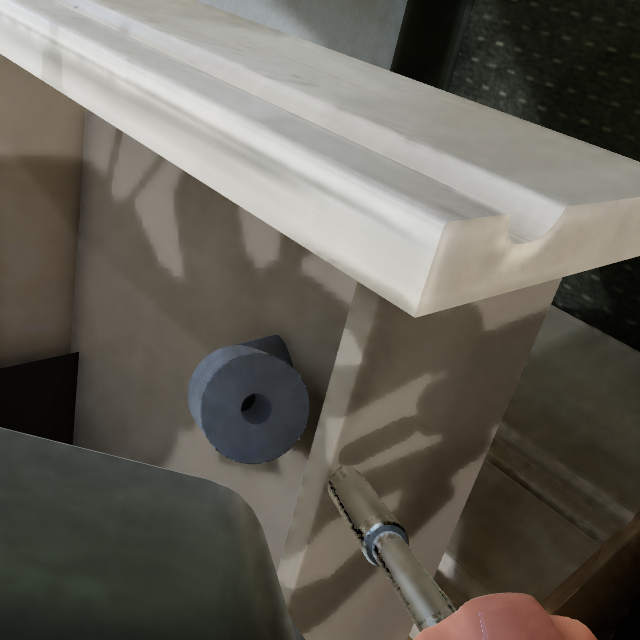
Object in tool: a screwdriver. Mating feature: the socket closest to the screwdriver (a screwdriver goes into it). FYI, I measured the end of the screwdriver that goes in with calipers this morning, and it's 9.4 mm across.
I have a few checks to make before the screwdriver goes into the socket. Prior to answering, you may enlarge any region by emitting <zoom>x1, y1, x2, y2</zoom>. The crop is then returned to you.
<zoom>160, 310, 400, 550</zoom>
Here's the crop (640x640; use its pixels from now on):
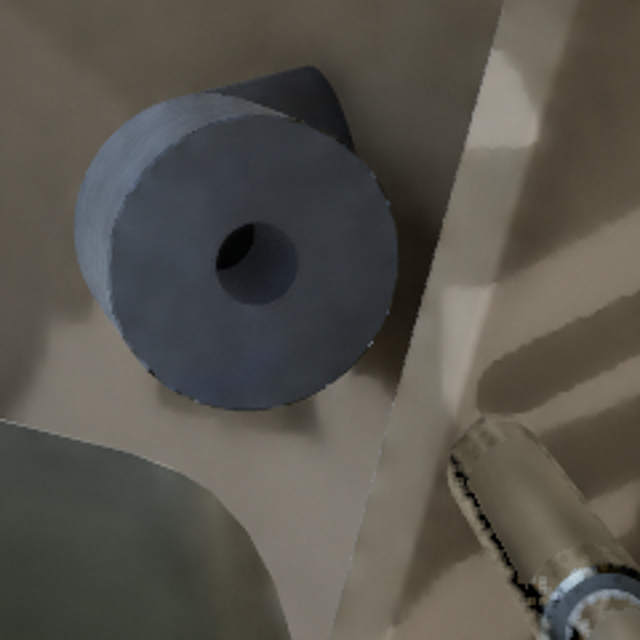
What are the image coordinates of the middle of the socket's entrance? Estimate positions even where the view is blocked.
(257, 263)
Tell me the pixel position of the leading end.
(470, 430)
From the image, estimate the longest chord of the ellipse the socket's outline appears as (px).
85 px
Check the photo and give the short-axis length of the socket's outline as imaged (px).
80 px
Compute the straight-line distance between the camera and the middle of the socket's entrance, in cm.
27.7 cm
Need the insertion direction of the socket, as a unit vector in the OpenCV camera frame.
[-0.30, -0.04, 0.95]
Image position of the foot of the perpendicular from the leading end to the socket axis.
(472, 431)
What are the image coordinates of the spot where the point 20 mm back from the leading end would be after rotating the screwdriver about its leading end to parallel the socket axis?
(544, 487)
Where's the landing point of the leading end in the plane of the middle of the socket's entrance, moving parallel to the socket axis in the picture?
(256, 263)
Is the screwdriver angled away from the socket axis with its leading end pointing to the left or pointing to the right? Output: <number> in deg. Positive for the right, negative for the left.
6
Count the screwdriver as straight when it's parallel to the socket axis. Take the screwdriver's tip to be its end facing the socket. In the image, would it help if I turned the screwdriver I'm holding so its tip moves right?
No
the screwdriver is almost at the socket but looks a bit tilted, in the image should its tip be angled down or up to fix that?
its tip should be angled down.
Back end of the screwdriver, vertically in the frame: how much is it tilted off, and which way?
3°, down
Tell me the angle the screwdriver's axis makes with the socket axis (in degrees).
7°
